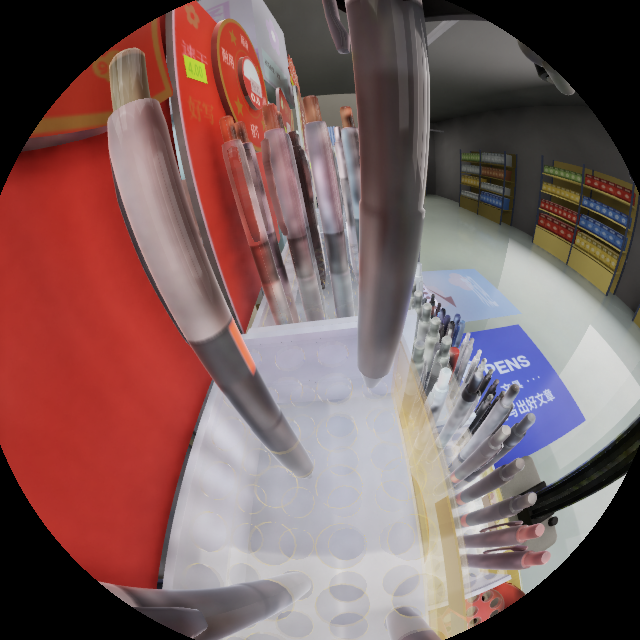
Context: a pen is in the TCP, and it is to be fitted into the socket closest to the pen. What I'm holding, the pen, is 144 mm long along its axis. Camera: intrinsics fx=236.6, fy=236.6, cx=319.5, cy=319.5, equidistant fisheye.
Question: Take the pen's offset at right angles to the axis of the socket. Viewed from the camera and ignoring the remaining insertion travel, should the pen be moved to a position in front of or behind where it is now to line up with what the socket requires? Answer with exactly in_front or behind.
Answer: behind

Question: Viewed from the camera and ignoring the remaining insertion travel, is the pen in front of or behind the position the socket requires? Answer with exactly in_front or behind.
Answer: in_front

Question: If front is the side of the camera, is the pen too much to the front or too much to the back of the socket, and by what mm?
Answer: Too much to the front, 3.8 mm.

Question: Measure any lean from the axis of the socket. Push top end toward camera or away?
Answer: away

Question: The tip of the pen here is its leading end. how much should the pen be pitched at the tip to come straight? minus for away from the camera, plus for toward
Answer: +10°

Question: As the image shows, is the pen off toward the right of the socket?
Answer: No

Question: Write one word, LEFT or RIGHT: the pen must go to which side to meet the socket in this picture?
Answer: RIGHT

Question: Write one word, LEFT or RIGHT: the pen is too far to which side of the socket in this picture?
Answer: LEFT

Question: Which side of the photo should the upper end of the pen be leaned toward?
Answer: The left.
